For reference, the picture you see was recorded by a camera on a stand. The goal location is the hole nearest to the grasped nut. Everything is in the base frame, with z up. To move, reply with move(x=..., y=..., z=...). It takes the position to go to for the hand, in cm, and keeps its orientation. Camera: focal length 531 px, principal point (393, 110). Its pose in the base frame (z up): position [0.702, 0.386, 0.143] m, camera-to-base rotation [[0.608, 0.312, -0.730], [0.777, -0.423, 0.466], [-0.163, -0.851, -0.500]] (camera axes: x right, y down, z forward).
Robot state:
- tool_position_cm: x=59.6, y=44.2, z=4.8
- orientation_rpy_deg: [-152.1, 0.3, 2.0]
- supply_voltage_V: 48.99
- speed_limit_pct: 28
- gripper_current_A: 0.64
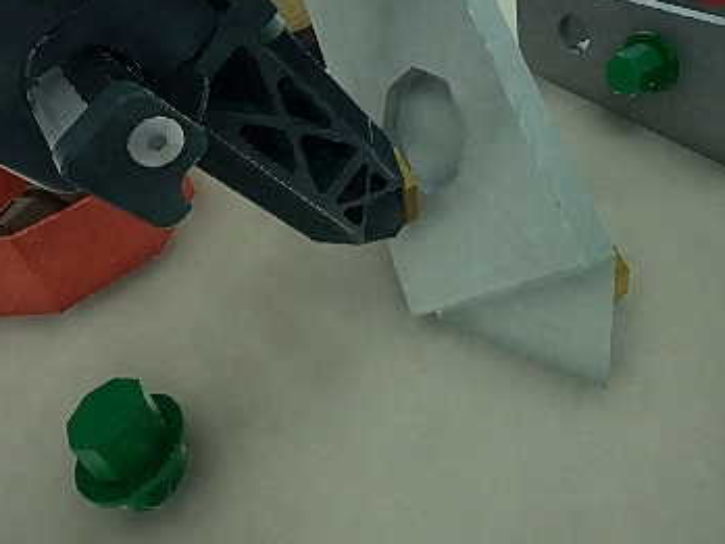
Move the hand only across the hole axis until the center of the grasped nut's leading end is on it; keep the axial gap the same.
move(x=60.1, y=44.8, z=6.4)
